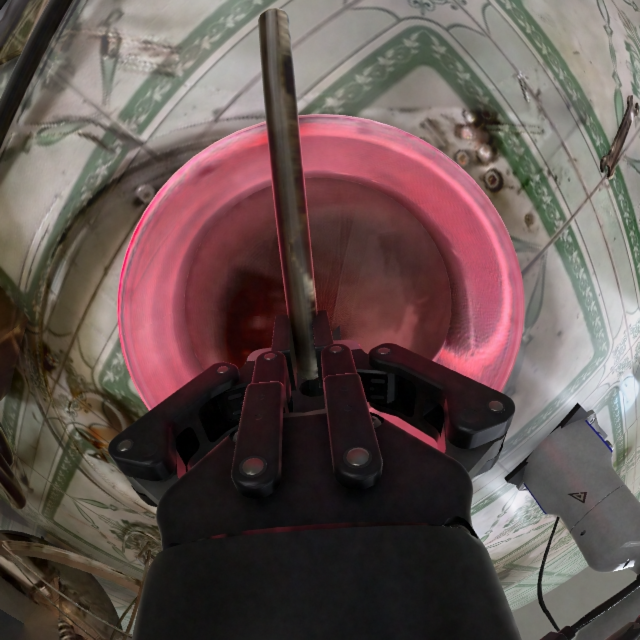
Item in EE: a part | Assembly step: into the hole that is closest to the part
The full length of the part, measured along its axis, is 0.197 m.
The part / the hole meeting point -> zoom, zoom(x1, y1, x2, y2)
zoom(240, 280, 370, 410)
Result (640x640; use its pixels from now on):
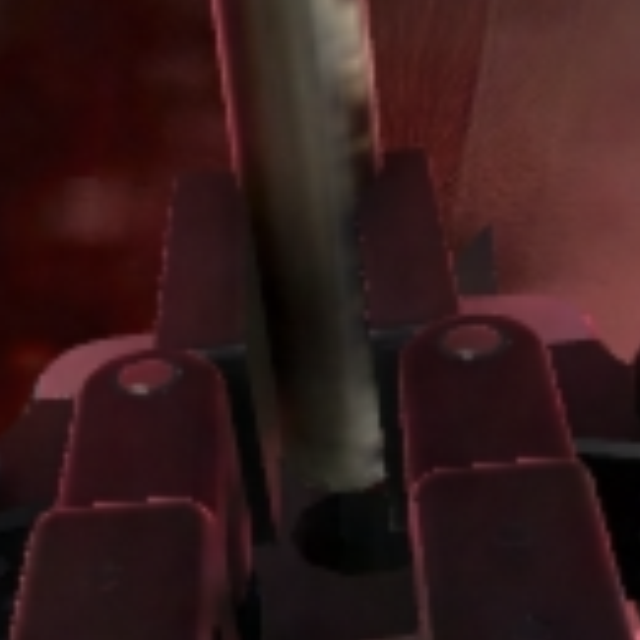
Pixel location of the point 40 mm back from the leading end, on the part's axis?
[305, 143]
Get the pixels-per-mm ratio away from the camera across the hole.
5.2
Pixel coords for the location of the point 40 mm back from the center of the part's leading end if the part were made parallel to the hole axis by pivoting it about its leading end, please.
[317, 148]
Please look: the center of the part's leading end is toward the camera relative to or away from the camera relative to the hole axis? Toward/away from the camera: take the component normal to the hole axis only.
away
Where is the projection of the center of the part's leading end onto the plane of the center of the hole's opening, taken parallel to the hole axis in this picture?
[349, 523]
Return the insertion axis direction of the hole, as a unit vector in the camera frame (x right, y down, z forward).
[0.06, 0.91, 0.41]
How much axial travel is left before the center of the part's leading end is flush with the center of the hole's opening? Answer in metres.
0.006 m
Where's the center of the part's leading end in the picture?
[345, 478]
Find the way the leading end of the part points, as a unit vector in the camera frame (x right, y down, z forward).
[0.09, 0.93, 0.37]
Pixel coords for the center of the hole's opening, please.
[366, 529]
